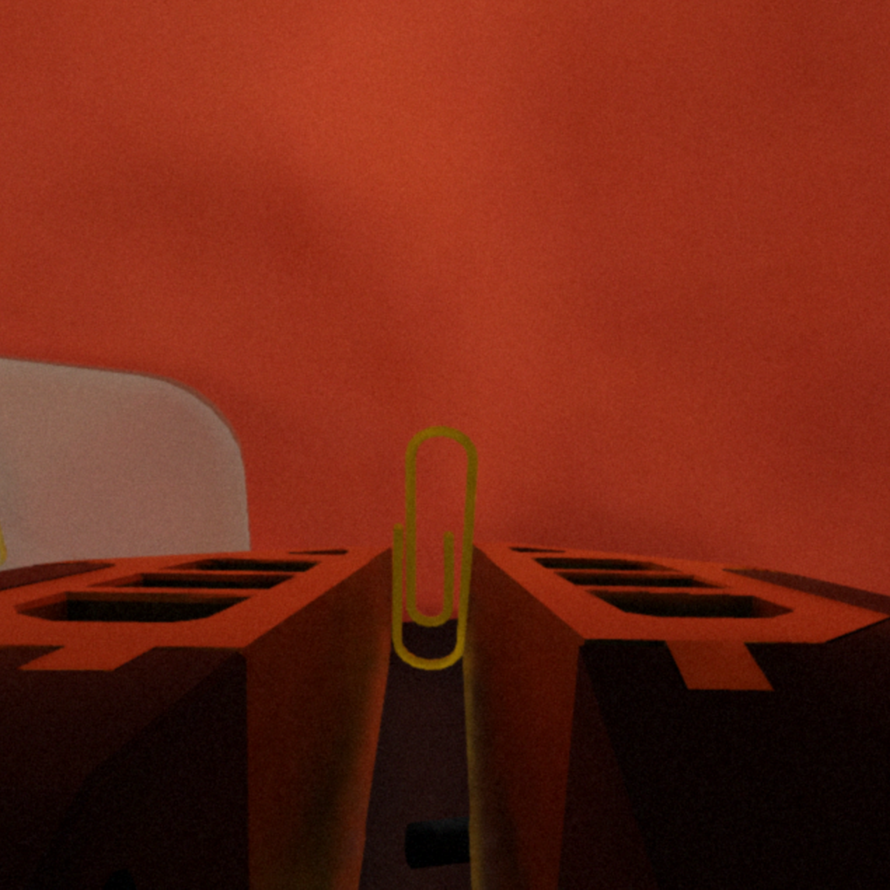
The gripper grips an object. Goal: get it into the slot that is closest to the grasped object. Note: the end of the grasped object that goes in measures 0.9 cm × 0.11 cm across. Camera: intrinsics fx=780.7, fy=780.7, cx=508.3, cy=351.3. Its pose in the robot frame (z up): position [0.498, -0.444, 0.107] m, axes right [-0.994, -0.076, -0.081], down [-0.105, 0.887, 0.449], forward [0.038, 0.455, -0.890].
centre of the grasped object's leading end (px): x=428, y=668
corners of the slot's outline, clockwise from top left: x=403, y=823, x=501, y=812, x=507, y=857, x=405, y=869
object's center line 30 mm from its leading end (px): x=433, y=465
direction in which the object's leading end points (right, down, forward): [-0.06, 0.90, 0.44]
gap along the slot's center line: 0.034 m
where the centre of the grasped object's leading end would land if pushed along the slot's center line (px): x=421, y=837
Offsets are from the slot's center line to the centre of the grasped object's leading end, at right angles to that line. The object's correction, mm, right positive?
5 mm
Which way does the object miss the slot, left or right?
left
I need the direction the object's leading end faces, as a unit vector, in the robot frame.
[-0.02, 1.00, 0.02]
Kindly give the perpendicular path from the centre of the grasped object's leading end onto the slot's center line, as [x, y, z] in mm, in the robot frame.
[-4.8, 0.0, -0.2]
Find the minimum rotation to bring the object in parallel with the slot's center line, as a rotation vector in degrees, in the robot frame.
[-1, 0, -1]
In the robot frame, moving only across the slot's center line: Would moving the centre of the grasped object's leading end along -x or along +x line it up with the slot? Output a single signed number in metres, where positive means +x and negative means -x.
-0.005
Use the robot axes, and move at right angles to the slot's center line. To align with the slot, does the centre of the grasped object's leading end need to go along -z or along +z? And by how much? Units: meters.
0.000 m
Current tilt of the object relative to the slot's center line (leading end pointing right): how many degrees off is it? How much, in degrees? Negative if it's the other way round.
1
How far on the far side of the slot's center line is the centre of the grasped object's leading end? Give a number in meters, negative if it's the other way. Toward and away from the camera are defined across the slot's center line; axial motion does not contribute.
0.000
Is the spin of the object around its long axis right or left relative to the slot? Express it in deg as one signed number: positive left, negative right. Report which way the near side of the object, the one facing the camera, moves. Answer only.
11
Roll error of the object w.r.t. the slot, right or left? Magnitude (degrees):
left, 11 degrees
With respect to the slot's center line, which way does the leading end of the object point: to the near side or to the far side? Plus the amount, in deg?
near side, 1 degree
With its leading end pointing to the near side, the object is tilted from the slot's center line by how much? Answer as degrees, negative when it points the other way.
1
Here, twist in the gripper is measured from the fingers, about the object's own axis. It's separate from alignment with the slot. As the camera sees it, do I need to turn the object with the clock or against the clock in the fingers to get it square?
against
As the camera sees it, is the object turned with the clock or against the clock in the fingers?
with
